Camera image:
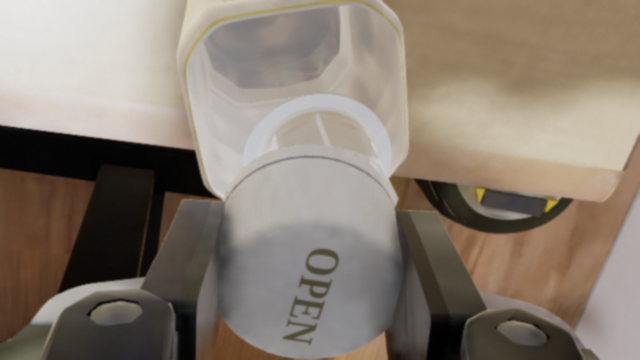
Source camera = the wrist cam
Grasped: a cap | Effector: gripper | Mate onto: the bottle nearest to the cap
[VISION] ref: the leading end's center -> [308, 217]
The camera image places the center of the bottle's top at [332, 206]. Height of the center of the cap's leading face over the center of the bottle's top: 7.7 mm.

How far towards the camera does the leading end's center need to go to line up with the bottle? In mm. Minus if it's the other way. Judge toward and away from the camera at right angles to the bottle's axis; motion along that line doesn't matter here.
-3.8

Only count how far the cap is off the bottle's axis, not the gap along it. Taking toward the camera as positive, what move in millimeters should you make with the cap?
-3.8 mm

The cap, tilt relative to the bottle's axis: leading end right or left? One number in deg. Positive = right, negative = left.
8

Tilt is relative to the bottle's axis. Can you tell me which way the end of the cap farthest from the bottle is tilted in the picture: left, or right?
Left

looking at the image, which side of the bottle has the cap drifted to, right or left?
left

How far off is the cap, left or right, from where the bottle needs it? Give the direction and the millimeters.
4.9 mm left

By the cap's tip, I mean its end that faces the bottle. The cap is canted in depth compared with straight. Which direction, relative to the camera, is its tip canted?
Toward the camera

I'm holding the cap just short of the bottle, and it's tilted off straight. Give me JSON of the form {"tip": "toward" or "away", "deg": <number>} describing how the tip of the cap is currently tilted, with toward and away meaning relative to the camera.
{"tip": "toward", "deg": 4}

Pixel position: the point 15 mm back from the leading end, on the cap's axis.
[309, 272]

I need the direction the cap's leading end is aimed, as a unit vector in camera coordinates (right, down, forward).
[-0.02, -0.55, 0.84]

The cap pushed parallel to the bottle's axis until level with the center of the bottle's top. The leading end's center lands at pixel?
[303, 197]

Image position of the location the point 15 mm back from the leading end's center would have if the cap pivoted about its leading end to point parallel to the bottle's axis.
[320, 264]
